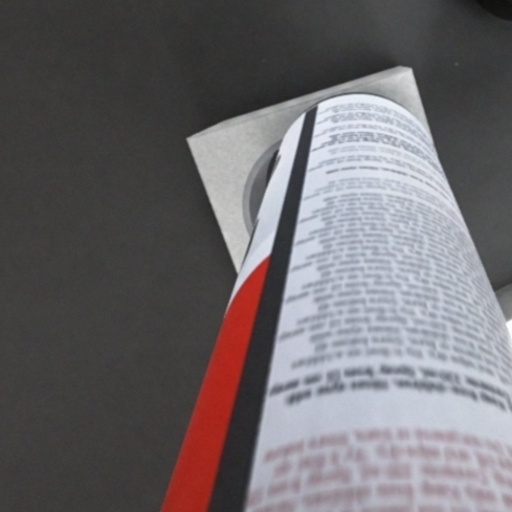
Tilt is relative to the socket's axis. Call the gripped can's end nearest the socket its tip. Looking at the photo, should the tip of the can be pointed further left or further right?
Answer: It should be pointed further right.
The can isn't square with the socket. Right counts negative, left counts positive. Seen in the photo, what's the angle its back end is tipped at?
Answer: -3°
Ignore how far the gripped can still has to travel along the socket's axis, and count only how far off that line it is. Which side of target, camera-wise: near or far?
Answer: Near.
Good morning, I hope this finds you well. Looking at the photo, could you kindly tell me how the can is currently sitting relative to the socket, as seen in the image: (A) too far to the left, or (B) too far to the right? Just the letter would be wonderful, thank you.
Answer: B
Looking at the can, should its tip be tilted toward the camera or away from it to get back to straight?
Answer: away
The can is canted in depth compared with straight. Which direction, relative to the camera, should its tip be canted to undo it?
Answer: Away from the camera
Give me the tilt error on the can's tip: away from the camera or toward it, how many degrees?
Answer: Toward the camera, 14°
